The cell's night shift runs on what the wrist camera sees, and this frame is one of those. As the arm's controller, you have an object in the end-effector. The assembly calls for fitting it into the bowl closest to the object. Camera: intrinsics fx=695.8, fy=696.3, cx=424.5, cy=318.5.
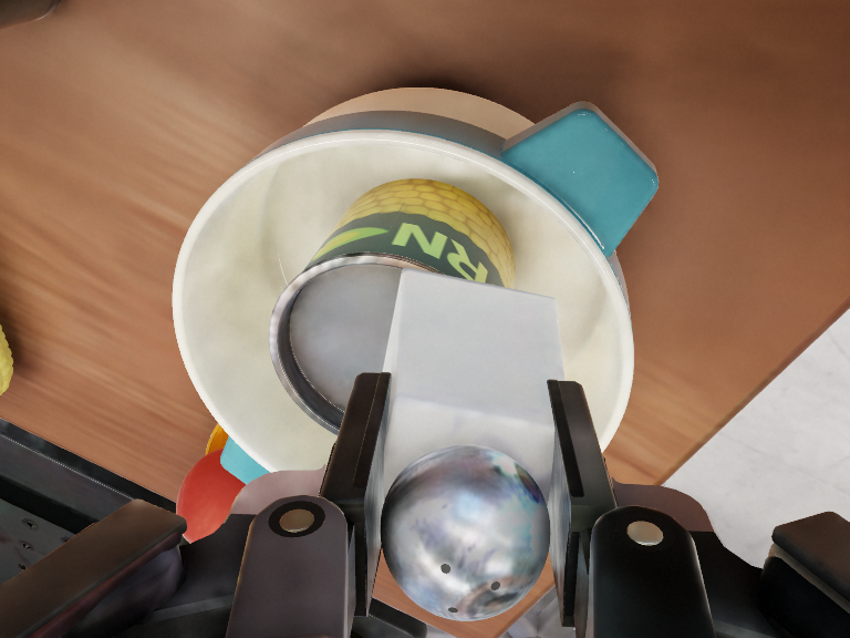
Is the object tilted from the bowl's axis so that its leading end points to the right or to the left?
left
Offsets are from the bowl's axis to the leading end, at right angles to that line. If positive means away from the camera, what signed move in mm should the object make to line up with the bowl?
+20 mm
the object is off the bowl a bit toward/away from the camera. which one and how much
toward, 20 mm
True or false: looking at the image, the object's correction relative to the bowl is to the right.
False
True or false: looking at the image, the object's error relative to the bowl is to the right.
True
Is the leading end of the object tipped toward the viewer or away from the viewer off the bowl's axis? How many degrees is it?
11 deg away
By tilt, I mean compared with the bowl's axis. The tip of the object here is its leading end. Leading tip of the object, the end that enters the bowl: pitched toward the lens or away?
Away
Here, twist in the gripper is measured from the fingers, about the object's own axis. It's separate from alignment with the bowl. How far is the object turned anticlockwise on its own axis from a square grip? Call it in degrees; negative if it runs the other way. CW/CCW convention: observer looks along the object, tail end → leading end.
-11
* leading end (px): [465, 344]
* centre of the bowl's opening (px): [390, 364]
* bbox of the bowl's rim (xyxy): [180, 145, 621, 521]
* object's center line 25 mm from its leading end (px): [464, 393]
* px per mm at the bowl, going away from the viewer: 2.9
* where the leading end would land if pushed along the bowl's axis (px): [469, 325]
